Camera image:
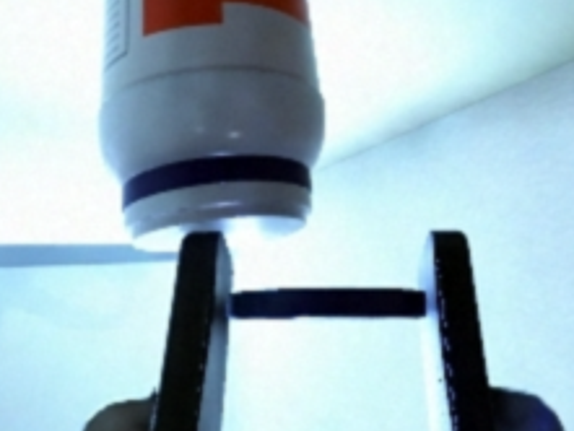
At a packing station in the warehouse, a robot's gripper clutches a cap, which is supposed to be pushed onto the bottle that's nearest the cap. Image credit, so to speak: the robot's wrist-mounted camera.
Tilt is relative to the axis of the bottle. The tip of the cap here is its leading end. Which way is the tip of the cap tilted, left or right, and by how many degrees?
Right, 8 degrees
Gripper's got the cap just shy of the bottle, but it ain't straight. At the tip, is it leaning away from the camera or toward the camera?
Toward
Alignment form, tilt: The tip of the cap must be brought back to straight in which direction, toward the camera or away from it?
The tip must be brought back 2° away from the camera.
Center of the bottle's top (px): (221, 236)
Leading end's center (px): (329, 292)
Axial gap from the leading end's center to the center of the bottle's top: 13.6 mm
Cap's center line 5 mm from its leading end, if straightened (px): (332, 320)
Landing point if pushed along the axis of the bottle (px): (320, 223)
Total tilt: 8 deg
